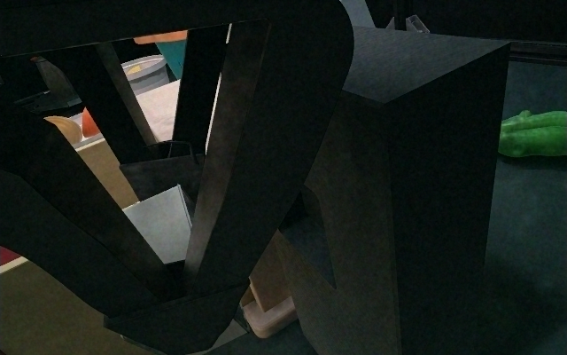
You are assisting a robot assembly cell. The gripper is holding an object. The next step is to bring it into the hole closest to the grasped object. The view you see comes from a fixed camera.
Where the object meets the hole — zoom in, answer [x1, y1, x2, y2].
[90, 35, 410, 355]
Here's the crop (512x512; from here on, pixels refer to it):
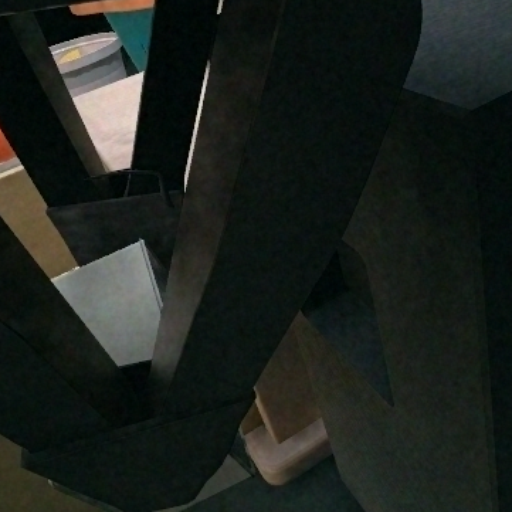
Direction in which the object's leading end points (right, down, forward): [0.91, -0.41, 0.10]
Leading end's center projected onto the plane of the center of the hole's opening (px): [325, 290]
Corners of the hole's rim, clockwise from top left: [260, 178], [364, 256], [396, 412], [300, 312]
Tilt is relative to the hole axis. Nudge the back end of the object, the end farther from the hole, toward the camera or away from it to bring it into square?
Toward the camera
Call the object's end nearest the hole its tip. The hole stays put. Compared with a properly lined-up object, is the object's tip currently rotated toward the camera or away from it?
The tip is rotated 12.4° toward the camera.
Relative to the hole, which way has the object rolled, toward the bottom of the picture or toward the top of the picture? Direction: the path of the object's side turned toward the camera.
Down
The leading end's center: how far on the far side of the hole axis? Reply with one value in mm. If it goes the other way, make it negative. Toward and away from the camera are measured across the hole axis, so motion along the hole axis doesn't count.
0
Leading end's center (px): [201, 359]
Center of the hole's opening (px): [325, 290]
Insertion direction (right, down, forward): [0.84, -0.43, 0.32]
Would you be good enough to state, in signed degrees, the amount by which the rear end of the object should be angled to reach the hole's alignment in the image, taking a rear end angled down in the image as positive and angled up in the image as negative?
+4.1°
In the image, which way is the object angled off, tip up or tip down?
Tip down
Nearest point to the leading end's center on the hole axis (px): [201, 359]
